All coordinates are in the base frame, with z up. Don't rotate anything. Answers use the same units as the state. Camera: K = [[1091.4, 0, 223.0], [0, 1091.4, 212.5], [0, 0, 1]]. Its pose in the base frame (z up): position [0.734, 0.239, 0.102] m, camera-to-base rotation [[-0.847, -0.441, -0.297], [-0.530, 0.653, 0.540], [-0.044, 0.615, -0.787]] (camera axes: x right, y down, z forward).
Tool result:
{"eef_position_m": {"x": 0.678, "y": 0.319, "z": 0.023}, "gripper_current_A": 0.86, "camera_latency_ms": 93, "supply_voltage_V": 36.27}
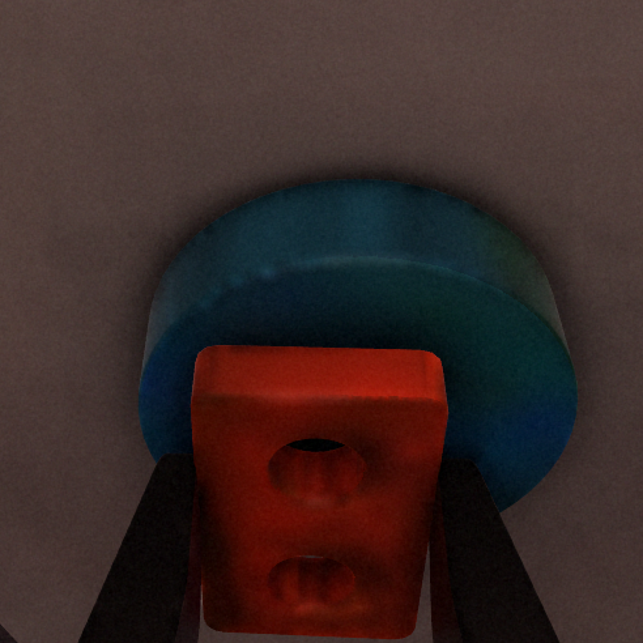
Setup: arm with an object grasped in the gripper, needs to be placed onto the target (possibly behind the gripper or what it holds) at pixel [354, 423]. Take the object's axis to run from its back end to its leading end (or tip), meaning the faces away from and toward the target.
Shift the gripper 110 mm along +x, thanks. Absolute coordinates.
{"x": 0.788, "y": 0.319, "z": 0.023}
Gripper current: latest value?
0.86 A
